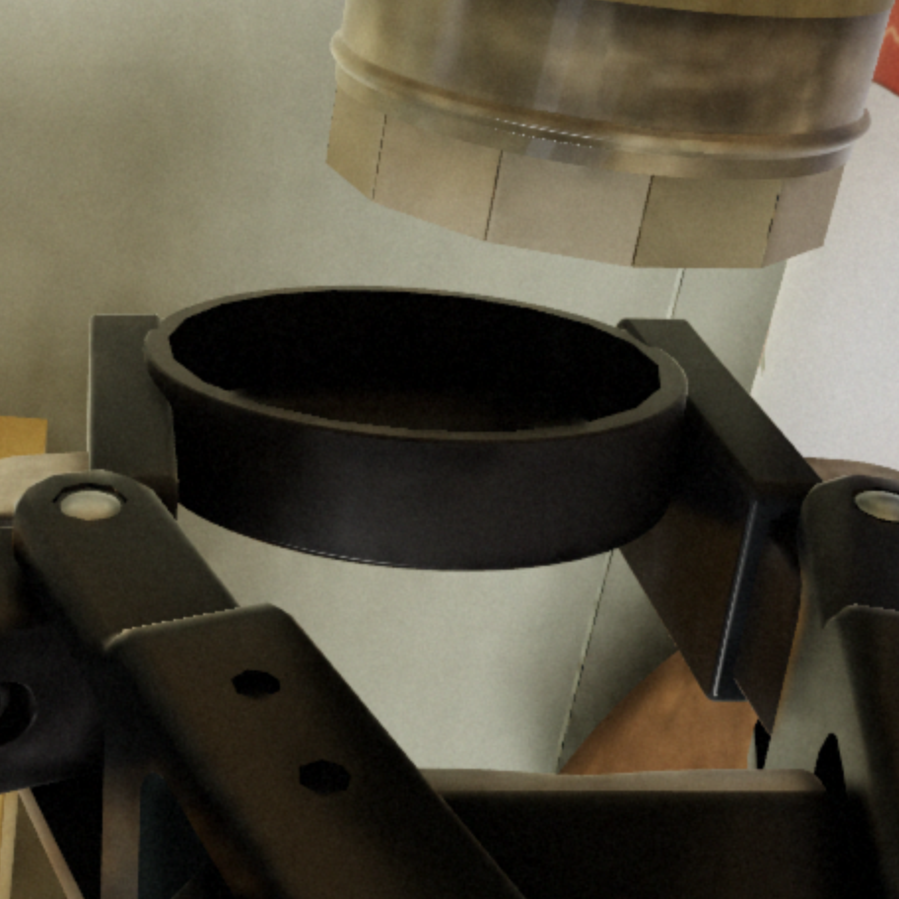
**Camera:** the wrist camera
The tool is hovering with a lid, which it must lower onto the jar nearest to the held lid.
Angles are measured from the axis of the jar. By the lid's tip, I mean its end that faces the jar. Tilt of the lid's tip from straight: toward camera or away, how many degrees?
Away, 5°
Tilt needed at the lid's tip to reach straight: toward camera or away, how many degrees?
Toward, 5°
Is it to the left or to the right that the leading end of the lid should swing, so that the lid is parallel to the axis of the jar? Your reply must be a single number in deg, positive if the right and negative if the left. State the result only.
5
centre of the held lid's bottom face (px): (409, 351)
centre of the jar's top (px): (568, 186)
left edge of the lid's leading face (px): (150, 326)
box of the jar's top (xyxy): [328, 121, 821, 269]
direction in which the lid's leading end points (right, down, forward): [0.02, -0.96, -0.29]
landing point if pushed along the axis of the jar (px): (440, 174)
